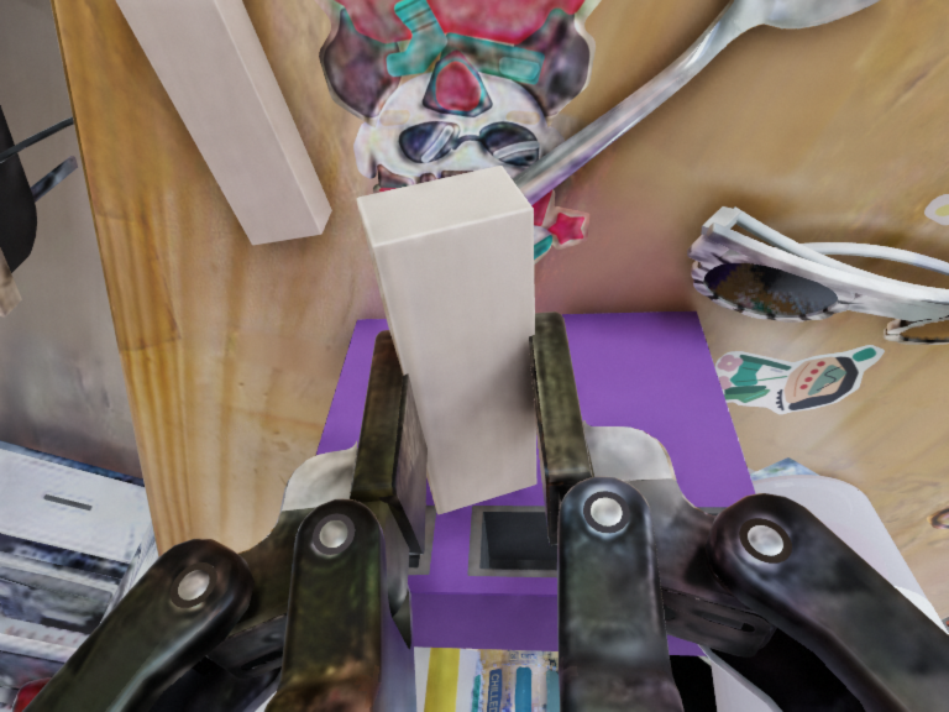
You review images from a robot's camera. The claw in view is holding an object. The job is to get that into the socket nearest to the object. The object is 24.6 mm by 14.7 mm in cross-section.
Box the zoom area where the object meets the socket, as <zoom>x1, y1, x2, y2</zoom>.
<zoom>130, 110, 640, 620</zoom>
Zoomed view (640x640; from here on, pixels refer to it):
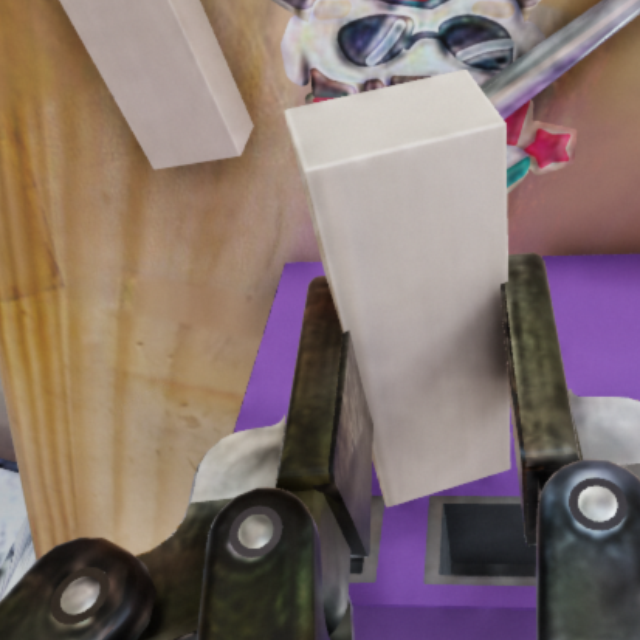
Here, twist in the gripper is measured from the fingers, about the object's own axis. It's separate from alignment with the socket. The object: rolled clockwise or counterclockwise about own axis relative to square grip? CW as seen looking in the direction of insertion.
counterclockwise
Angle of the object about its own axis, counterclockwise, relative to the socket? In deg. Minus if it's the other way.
20.1
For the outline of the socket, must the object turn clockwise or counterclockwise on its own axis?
clockwise
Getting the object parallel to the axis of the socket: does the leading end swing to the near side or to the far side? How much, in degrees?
near side, 1.0°
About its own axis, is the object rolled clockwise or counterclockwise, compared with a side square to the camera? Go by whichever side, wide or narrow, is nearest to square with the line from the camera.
counterclockwise
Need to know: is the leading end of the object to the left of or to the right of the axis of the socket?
left
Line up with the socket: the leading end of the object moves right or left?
right
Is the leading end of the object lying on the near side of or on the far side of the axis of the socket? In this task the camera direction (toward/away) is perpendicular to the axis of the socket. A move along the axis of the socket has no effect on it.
far side
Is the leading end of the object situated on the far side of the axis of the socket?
yes
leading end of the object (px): [438, 457]
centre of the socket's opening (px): [502, 538]
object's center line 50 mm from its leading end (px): [412, 266]
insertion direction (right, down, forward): [0.08, 0.71, 0.70]
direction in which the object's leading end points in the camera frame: [0.08, 0.70, 0.71]
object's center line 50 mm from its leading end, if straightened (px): [411, 262]
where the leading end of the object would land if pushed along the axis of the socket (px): [447, 526]
